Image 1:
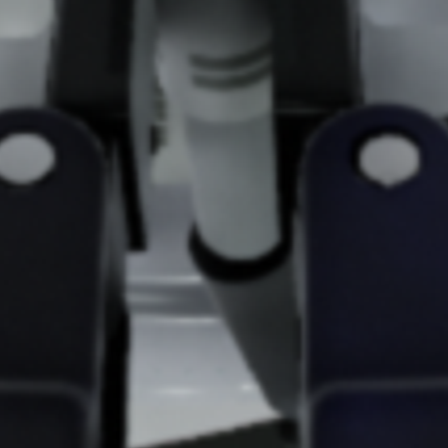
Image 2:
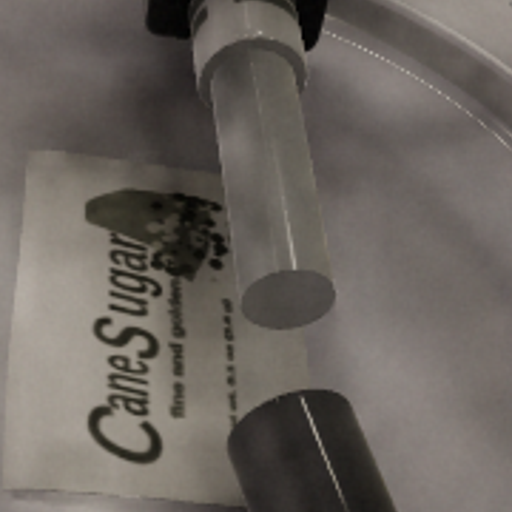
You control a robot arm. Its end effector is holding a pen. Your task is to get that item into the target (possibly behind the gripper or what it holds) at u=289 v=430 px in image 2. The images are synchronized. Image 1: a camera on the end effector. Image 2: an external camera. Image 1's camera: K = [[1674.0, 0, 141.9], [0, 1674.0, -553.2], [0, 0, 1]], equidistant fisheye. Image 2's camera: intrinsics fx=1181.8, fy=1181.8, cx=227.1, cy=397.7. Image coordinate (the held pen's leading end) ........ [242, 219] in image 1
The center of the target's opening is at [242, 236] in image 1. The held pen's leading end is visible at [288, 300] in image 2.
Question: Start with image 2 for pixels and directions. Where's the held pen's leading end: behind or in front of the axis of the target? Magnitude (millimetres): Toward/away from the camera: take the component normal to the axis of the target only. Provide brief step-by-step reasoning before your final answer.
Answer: Image 2: leading end at [288, 300], target at [289, 430]
Image 1: leading end at [242, 219], target at [242, 236]
Let g be the gap along the axis, d the offset away from image 2's camera, and s the offset to the right in image 2
s ≈ 5.3 mm
In image 2 it looks 13.6 mm out along the axis: 0.85 g - 0.53 d + 0.01 s = 13.6
In image 1 it looks 1.9 mm out along the axis: 0.55 g + 0.57 d - 0.61 s = 1.9
Solving: g = 13.5 mm, d = -4.0 mm
So: 4.0 mm in front
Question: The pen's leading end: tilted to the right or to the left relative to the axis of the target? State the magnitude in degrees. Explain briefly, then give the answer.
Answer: Leading end at [288, 300]
30 mm back along its center line: [258, 114]
If it were straight, that would be at [214, 128]
The difference has a component of 46.3 px to the right
At about 7.95 px/mm, that's 46.3 / 7.95 = 5.8 mm
Its tail end leans asin(5.8 / 30) = 11° that way, so its leading end points to the left
So: 11° left
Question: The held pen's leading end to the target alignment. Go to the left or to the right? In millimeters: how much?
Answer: 5.3 mm left
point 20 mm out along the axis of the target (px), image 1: [206, 155]
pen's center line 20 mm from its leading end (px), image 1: [234, 140]
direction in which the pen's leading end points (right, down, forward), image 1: [0.09, 0.80, 0.59]
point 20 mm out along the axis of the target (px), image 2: [236, 297]
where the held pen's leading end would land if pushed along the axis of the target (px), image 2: [328, 393]
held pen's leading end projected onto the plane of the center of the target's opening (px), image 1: [265, 272]
